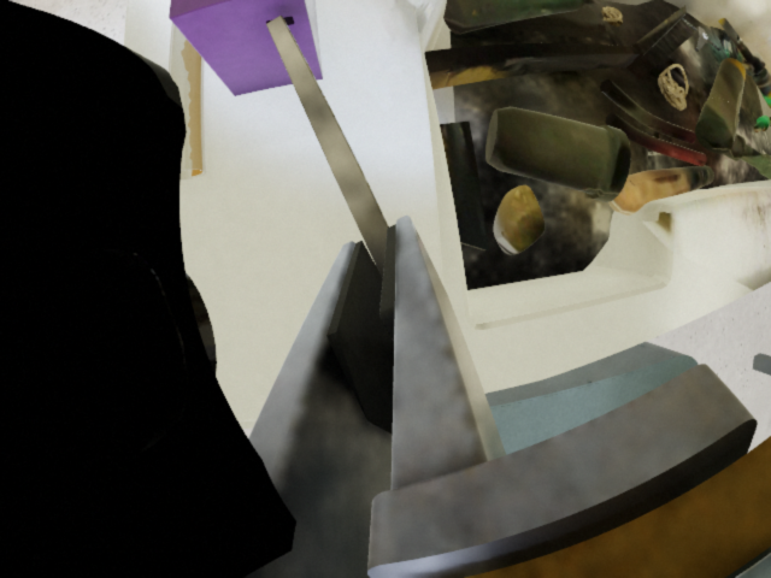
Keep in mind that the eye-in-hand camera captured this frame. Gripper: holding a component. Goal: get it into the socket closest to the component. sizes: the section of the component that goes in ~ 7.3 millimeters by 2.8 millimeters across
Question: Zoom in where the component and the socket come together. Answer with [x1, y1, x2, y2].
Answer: [220, 0, 350, 130]
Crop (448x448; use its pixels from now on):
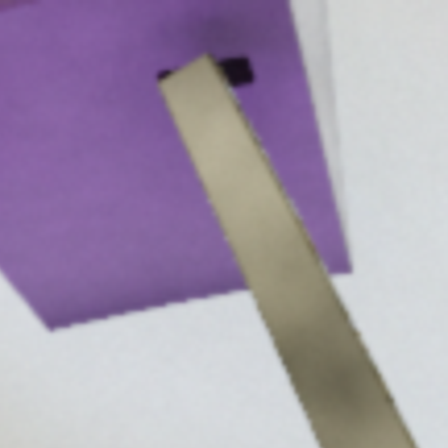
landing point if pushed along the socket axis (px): (185,29)
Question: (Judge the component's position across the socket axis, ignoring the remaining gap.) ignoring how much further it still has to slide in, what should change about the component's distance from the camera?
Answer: make it farther
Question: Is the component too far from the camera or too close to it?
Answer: Too close to the camera, by 9.2 mm.
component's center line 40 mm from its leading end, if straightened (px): (208,425)
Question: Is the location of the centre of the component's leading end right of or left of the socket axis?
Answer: left
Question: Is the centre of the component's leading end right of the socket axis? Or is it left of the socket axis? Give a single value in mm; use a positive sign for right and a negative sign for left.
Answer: -1.9
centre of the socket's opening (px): (205,77)
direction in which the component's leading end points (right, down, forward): [-0.42, -0.90, -0.11]
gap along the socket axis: 5.8 mm
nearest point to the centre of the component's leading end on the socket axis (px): (207,119)
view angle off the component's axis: 52°
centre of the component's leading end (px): (186,72)
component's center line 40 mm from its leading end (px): (337,385)
